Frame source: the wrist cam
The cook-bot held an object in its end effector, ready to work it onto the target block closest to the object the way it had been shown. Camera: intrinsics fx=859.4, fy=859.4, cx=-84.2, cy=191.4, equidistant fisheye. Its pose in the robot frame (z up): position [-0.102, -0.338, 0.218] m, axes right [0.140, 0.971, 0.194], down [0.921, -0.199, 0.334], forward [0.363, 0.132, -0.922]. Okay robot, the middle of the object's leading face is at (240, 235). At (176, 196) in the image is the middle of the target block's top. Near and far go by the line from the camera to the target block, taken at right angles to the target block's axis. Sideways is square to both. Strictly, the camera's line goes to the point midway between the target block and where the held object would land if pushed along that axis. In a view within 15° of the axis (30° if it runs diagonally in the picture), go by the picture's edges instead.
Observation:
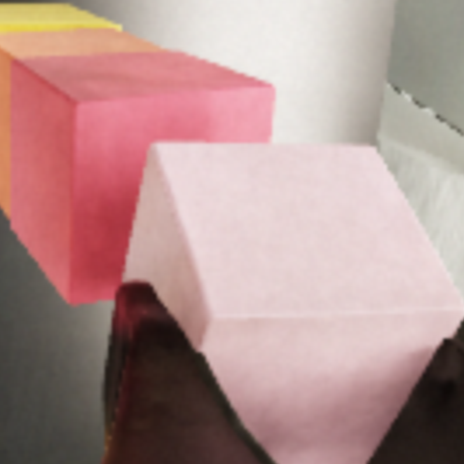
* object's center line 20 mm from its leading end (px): (277, 332)
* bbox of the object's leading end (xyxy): [112, 137, 375, 317]
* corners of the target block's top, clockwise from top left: (74, 95), (279, 84), (257, 280), (66, 309)
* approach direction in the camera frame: [-0.19, -0.33, 0.92]
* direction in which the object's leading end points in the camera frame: [0.02, -0.62, 0.79]
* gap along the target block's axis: 14.2 mm
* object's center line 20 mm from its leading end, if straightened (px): (315, 291)
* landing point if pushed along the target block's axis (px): (196, 202)

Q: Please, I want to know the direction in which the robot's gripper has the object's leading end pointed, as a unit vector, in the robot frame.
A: [-0.28, 0.24, -0.93]

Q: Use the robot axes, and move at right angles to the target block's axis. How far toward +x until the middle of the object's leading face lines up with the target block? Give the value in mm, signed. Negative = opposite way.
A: -1.9

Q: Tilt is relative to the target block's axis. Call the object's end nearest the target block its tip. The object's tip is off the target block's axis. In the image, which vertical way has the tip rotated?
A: Up

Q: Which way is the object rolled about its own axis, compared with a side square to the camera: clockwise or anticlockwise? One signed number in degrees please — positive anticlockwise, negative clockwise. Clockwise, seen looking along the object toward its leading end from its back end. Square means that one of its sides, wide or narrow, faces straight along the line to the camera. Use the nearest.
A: -30

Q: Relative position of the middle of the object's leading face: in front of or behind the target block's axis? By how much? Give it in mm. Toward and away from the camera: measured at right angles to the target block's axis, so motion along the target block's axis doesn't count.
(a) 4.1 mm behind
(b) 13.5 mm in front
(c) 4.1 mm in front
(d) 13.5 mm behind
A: a

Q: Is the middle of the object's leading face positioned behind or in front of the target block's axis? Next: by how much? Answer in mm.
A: 4.1 mm behind
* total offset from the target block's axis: 4.3 mm
